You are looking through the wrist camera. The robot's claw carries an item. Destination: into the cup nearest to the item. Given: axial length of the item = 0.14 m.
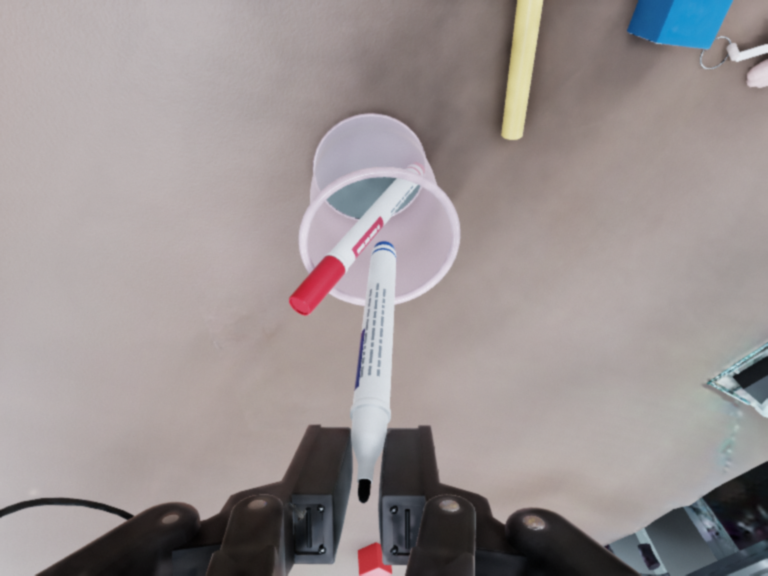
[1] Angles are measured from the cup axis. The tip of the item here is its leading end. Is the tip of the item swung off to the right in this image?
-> Yes.
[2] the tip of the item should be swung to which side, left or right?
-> left
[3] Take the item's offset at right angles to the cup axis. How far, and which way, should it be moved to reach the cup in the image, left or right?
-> 1 mm left
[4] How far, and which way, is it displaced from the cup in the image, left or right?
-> 1 mm right
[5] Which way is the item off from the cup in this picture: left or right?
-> right
